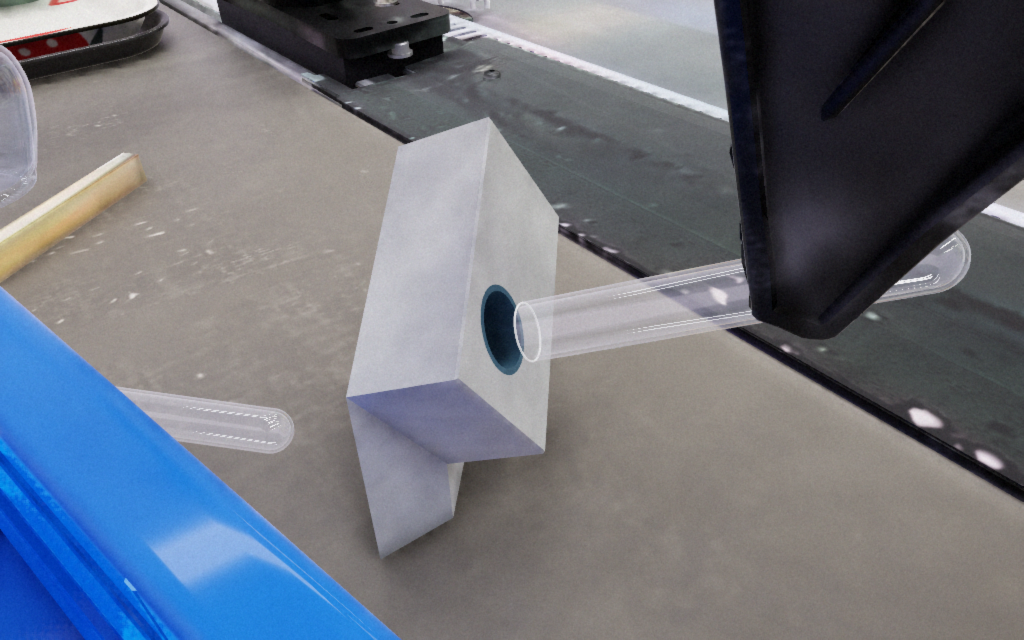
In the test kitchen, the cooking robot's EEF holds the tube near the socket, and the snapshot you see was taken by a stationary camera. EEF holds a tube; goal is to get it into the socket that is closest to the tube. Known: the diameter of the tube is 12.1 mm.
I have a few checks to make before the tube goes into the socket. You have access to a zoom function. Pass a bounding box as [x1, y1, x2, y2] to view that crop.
[450, 170, 780, 500]
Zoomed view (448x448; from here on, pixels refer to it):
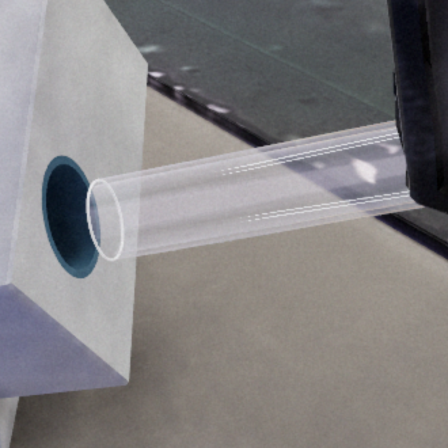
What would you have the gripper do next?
Shift the tube 0.13 cm toward the top of the picture and 0.45 cm nearer to the camera. Then guide it straight in.
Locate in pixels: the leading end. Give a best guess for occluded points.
[104, 220]
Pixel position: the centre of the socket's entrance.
[72, 216]
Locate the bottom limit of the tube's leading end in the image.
[112, 261]
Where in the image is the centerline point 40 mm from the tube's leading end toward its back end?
[384, 168]
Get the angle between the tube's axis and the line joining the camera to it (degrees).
67 degrees
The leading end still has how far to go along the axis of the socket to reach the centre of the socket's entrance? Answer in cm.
0.28 cm
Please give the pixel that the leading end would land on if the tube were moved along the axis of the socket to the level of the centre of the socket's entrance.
[87, 223]
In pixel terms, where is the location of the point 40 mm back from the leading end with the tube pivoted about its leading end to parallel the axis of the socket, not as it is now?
[383, 168]
